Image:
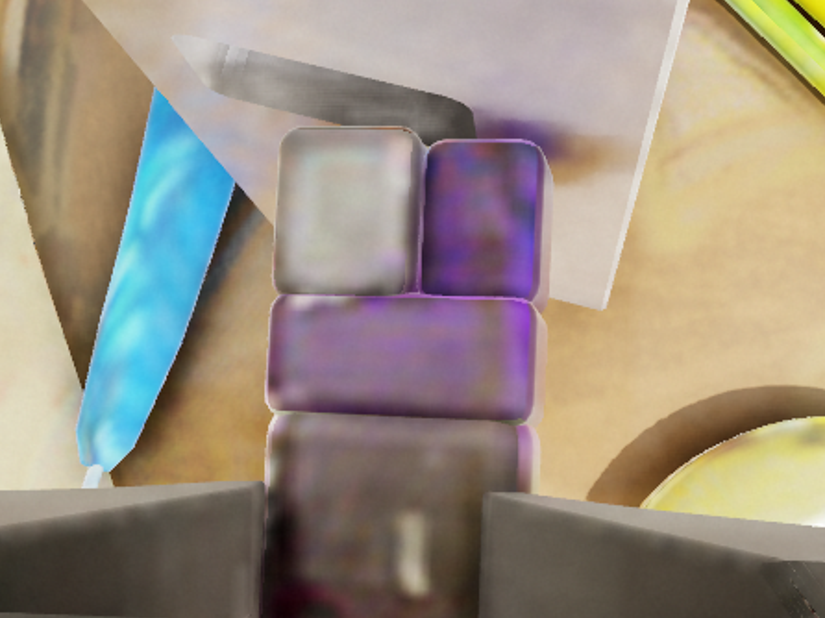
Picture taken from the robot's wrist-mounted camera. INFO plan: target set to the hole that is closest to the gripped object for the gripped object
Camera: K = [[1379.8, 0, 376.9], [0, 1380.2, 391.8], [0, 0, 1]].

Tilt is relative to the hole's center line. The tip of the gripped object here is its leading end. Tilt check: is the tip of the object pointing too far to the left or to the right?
left

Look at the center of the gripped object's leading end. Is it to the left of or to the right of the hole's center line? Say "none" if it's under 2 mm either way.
Right

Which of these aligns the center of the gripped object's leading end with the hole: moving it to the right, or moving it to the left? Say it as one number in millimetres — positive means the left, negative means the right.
7.9

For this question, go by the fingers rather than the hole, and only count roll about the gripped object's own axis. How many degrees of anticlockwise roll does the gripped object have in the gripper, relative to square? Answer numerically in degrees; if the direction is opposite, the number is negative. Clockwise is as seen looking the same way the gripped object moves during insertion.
12.9

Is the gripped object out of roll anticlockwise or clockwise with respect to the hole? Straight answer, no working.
Anticlockwise

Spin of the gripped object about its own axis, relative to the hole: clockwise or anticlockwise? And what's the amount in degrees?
5.1° anticlockwise
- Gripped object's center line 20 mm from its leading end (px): [404, 378]
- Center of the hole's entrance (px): [330, 97]
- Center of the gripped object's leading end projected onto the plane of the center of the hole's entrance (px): [421, 121]
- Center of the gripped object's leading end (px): [416, 139]
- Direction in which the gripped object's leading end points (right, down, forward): [0.05, -1.00, 0.06]
